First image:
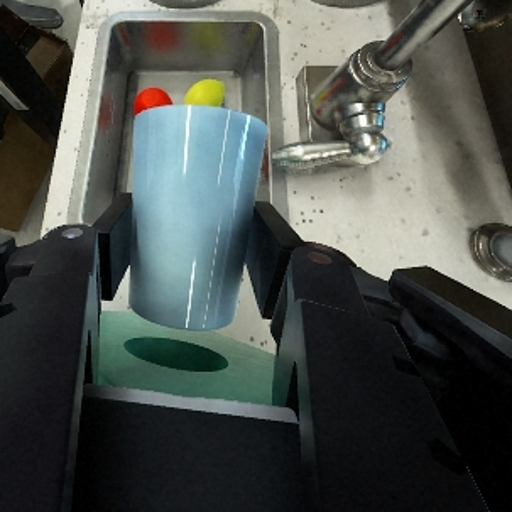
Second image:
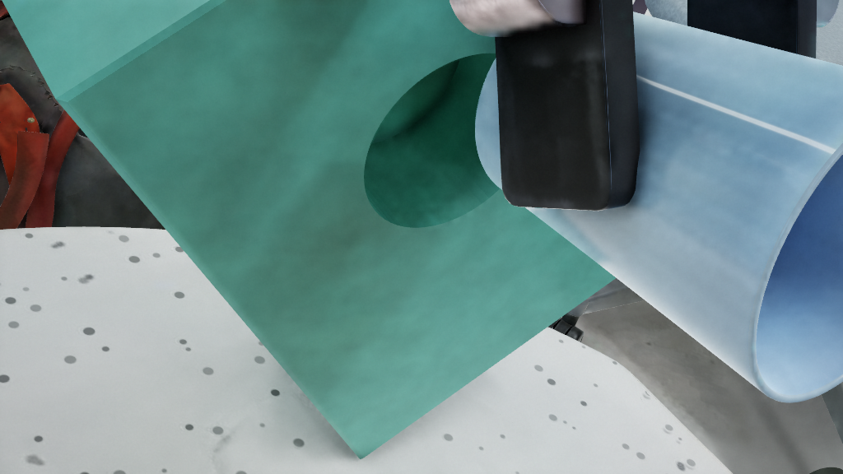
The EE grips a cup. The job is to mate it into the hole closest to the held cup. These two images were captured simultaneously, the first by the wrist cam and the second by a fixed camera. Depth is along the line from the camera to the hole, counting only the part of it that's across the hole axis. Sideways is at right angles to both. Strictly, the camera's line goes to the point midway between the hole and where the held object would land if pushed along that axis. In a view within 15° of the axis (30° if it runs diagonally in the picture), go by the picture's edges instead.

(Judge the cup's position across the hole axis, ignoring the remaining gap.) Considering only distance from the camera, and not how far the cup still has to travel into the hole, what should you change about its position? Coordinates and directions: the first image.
Move it farther from the camera
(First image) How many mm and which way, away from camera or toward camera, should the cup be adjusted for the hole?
23.4 mm away from the camera.
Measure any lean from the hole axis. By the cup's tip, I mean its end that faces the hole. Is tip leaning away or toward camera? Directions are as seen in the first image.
away
